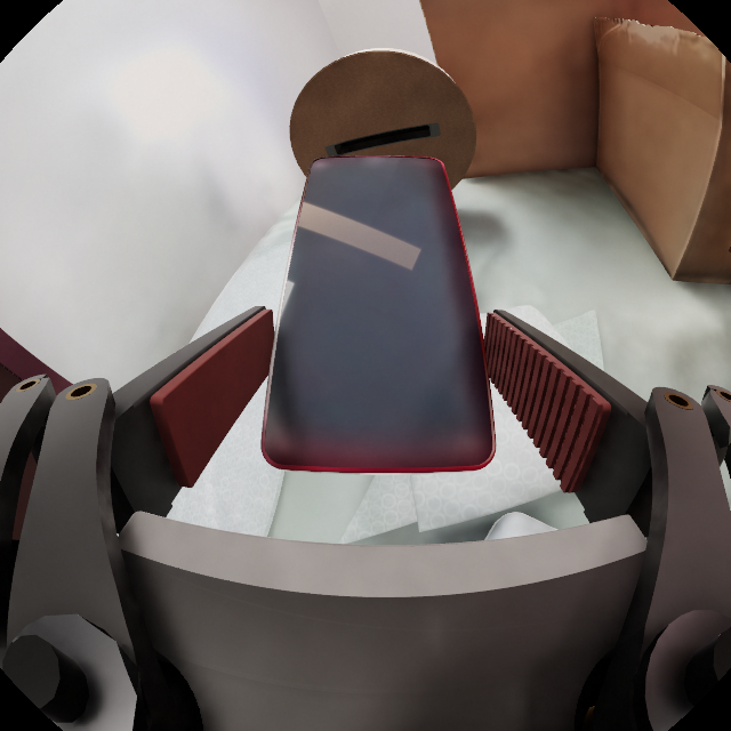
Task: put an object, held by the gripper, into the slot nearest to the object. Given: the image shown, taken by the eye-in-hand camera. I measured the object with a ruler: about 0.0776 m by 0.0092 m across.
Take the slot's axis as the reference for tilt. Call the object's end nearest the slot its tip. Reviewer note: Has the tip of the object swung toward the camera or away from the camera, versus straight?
The tip has swung 7° toward the camera.
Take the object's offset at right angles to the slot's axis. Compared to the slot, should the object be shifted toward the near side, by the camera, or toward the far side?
Toward the far side, 11.3 mm.
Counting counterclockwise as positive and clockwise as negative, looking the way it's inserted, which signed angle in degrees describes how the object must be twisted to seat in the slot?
16°
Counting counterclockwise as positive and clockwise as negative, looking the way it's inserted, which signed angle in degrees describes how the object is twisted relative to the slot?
-16°
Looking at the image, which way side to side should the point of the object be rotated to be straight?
Right
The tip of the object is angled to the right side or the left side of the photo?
It is angled to the left side.
